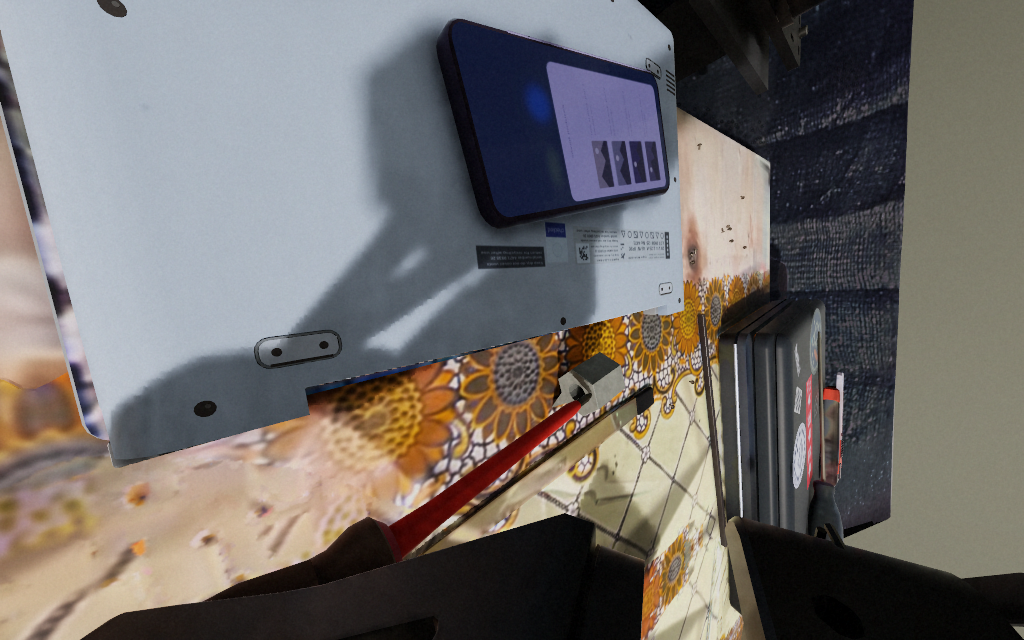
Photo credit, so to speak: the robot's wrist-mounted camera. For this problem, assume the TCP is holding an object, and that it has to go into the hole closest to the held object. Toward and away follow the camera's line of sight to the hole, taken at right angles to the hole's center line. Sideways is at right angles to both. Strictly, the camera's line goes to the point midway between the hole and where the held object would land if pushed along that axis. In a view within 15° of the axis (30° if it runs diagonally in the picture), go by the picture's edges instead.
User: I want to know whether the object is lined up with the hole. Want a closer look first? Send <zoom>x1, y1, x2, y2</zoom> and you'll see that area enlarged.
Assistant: <zoom>540, 350, 660, 470</zoom>
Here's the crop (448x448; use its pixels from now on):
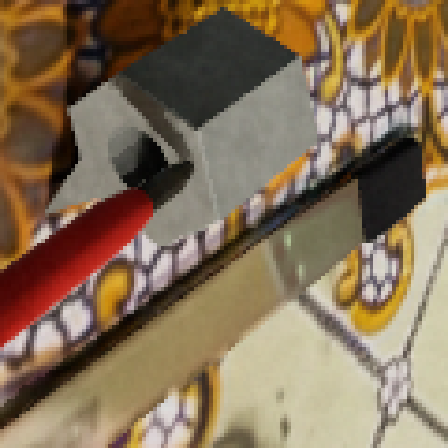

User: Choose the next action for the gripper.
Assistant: Swing the object's tail end 10 deg to the far side, pivoting on its leading end. Shift the object 4.5 mm toward the top of the picture and 9.6 mm to the far side. Then push it straight in.

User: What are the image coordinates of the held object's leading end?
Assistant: [192, 164]

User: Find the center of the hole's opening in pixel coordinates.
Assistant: [138, 162]

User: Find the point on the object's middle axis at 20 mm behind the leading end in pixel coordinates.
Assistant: [111, 221]

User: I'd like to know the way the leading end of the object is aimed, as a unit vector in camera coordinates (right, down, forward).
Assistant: [0.69, -0.19, 0.69]

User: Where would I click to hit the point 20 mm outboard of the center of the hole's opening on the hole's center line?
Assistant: [46, 227]

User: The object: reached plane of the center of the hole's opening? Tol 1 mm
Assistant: Yes

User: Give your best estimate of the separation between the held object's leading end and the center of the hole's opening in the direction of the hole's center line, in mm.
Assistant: 0.3

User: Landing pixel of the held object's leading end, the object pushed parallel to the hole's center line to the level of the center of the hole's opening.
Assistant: [194, 163]

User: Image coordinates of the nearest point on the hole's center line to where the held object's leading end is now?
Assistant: [137, 163]

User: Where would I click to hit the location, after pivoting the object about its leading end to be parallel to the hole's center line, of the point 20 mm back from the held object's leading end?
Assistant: [99, 233]
